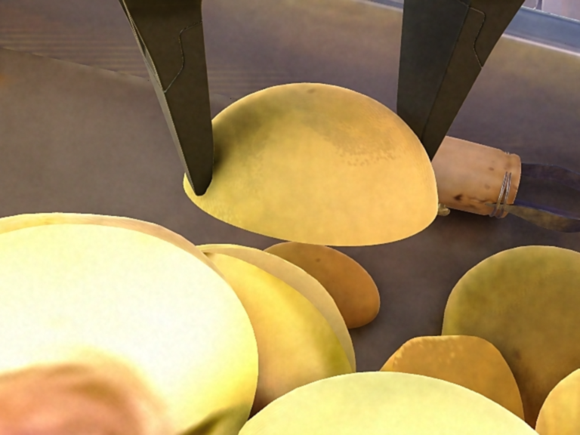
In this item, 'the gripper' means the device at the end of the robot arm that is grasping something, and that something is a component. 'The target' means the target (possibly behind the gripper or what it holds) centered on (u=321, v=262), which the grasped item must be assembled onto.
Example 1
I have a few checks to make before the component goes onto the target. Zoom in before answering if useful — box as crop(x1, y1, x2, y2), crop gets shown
crop(150, 10, 500, 360)
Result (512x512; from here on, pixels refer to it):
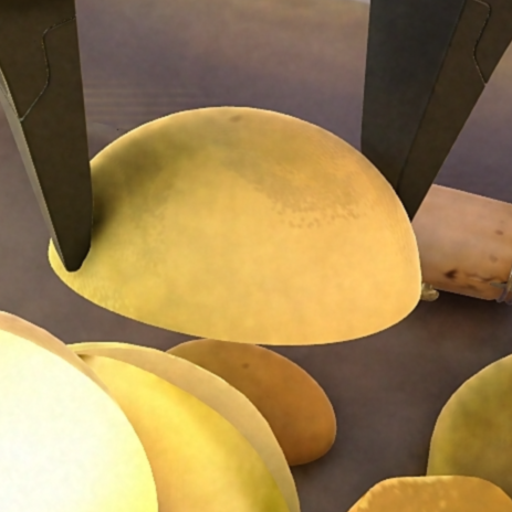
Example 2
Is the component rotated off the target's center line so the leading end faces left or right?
Right
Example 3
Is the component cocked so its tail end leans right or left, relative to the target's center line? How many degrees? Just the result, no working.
8.0 degrees left
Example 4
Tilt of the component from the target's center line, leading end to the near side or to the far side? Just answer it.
Near side
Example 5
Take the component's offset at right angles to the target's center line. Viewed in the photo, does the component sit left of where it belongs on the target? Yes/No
Yes
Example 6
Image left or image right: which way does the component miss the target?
Image left
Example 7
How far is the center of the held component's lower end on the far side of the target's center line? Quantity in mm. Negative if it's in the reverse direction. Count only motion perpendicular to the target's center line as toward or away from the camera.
-5
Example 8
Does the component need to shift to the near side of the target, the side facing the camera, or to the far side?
far
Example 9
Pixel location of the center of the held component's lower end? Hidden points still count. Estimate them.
(233, 267)
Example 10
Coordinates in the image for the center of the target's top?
(250, 368)
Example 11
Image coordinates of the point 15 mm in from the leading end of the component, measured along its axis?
(240, 194)
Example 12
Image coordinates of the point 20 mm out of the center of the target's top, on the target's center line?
(269, 301)
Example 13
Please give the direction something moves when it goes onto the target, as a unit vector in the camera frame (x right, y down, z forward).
[-0.16, 0.69, 0.70]
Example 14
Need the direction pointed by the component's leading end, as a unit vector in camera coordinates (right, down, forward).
[-0.07, 0.88, 0.47]
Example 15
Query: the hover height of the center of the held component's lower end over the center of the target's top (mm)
31
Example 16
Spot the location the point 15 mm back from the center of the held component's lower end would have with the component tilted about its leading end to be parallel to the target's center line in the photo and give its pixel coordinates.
(248, 208)
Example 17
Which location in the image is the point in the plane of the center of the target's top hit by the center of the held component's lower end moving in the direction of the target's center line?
(207, 374)
